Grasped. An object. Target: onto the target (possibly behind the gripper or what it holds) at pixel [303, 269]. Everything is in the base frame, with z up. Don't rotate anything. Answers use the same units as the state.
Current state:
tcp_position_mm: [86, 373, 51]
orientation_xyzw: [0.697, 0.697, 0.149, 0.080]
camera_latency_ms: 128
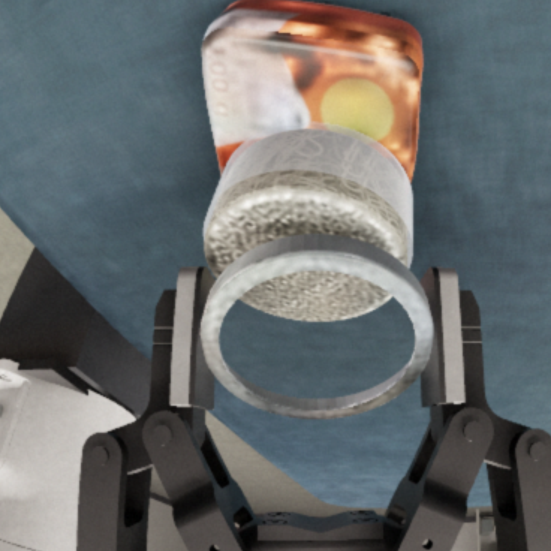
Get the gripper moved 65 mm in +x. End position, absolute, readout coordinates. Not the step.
[151, 373, 51]
